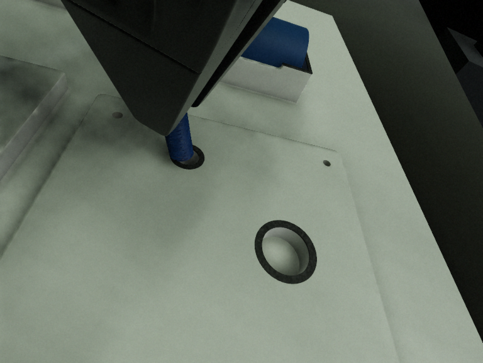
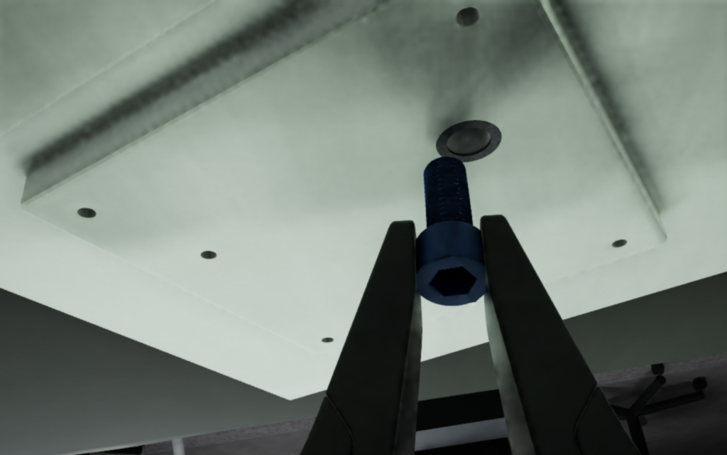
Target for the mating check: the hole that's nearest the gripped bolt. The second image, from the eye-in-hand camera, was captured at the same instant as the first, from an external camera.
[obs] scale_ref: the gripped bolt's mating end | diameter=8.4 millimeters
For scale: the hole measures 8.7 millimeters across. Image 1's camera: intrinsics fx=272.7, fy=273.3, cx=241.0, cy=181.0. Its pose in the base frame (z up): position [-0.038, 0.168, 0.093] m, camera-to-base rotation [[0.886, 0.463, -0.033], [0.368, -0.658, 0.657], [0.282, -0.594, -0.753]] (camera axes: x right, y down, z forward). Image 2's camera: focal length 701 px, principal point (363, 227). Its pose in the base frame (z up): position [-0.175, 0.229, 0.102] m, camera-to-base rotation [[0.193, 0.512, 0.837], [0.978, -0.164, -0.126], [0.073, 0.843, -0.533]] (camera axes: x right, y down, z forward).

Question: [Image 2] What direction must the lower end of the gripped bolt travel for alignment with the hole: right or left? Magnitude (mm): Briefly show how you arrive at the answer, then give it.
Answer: Leading end at (444, 171), hole at (468, 142)
Gap along the axis ≈ 6.1 mm
Pushed straight in, it lands at (440, 147)
Its miss has a component of 28.6 px left
Scale that way ≈ 5.08 px/mm
Offset = 28.6 / 5.08 = 5.6 mm
Final answer: 5.6 mm right
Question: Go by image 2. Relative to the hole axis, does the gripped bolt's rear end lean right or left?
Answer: Left
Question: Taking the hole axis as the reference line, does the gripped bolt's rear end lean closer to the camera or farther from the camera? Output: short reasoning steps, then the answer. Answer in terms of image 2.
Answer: If it were straight, the gripped bolt would be seen about 54° from end-on
It's seen about 39° from end-on
Its rear end leans 54 - 39 = 15° closer to the camera, so its leading end points farther from the camera
Final answer: Closer
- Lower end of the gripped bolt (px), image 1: (181, 153)
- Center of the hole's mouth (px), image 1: (187, 155)
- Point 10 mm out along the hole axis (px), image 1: (191, 136)
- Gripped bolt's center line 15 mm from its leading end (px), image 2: (448, 224)
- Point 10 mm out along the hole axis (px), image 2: (476, 183)
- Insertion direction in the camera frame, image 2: [-0.07, -0.84, 0.53]
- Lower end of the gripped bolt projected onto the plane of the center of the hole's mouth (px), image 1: (179, 165)
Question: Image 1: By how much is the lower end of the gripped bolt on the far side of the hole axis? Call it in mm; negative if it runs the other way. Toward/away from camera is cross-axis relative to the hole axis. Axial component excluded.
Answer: -5.2
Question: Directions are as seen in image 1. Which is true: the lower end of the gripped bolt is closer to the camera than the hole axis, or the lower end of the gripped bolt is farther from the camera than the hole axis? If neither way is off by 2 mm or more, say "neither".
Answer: Closer
